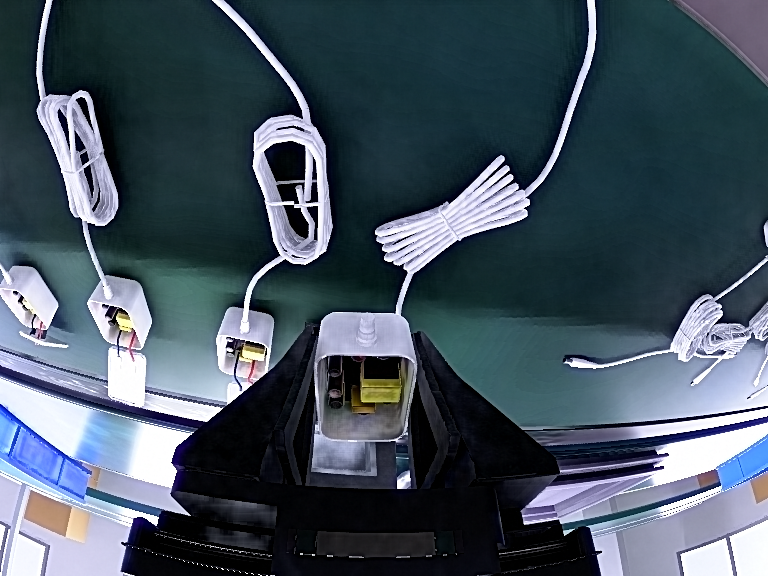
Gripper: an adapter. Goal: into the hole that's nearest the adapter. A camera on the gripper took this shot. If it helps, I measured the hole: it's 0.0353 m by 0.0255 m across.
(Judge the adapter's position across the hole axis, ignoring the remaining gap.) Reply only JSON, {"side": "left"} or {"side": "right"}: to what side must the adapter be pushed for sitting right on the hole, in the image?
{"side": "left"}
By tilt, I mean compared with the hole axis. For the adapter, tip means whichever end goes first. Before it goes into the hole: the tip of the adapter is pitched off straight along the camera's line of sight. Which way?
Toward the lens
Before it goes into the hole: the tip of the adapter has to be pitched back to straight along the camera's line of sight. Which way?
Away from the lens
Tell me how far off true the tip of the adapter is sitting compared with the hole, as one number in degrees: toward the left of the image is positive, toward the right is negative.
-12°
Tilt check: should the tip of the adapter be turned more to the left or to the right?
left
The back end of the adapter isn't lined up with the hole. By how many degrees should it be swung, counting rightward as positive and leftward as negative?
+12°
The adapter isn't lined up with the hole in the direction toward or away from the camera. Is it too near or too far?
Too near
